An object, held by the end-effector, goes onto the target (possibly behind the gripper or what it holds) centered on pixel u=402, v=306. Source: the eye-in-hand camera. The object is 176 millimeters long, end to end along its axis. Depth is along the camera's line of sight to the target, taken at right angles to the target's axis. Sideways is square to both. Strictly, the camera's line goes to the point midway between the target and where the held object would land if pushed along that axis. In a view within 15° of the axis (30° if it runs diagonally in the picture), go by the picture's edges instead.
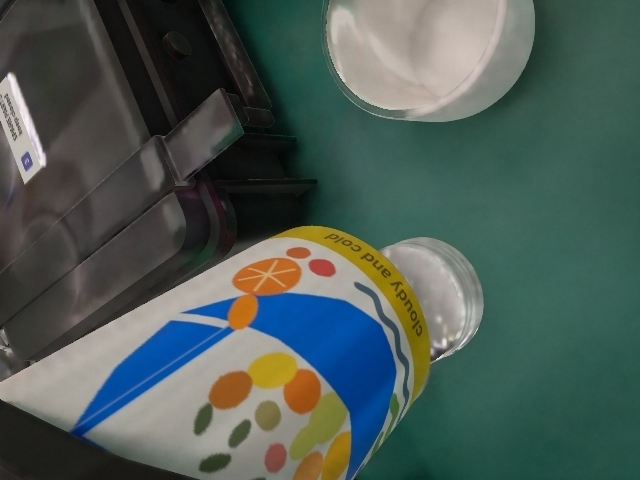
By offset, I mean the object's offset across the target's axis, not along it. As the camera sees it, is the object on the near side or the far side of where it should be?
the far side
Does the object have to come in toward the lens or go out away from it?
in
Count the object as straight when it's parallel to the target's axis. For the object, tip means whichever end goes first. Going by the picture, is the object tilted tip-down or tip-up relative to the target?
tip-up
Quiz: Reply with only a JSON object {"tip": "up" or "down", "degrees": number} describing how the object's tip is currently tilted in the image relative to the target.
{"tip": "up", "degrees": 13}
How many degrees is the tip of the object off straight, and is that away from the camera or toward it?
8°, toward the camera
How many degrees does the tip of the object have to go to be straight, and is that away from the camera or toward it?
8°, away from the camera
